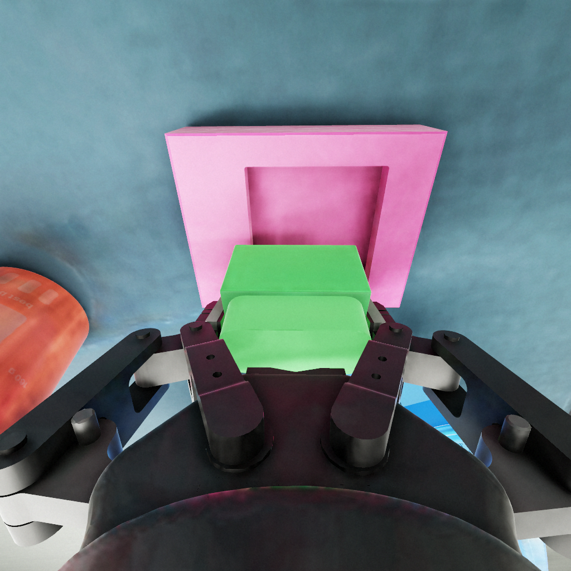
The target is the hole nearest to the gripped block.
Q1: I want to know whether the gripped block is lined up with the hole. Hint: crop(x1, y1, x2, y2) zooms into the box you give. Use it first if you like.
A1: crop(190, 110, 520, 440)
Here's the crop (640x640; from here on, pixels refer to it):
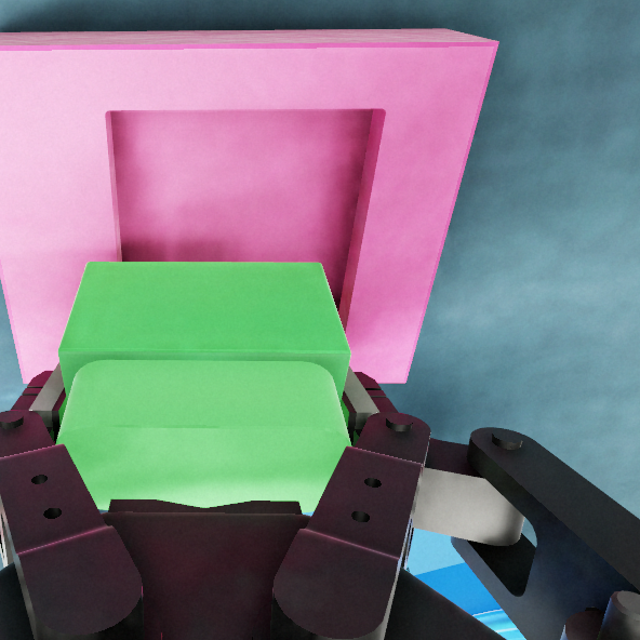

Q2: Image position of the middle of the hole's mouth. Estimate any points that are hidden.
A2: (238, 240)

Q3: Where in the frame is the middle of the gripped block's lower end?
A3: (202, 353)

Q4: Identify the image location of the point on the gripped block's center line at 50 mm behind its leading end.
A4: (202, 493)

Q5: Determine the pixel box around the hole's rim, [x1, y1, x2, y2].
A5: [104, 108, 386, 342]

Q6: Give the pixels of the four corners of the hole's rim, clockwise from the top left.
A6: (104, 110), (386, 108), (343, 341), (124, 342)

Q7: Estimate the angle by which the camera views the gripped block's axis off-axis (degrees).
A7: 39 degrees

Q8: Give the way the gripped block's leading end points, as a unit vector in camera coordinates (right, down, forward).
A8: [0.03, -0.61, 0.79]

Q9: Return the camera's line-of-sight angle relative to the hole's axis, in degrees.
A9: 24 degrees

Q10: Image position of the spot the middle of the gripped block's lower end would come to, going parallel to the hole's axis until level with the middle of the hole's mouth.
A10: (202, 339)

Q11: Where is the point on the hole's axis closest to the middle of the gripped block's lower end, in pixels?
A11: (240, 251)

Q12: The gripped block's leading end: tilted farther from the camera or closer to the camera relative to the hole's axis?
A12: closer

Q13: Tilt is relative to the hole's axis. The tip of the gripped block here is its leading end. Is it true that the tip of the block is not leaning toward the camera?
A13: No

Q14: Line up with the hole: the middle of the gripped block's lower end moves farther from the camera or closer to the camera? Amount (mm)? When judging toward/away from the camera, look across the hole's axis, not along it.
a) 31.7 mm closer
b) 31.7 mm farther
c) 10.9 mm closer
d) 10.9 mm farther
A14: a

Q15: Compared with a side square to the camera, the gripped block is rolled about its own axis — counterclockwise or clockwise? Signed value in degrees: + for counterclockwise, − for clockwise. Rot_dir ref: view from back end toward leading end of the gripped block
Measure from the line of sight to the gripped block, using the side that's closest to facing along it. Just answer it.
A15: 0

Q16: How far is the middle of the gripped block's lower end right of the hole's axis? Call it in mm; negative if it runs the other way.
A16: -13.2

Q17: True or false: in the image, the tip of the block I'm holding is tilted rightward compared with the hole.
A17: True
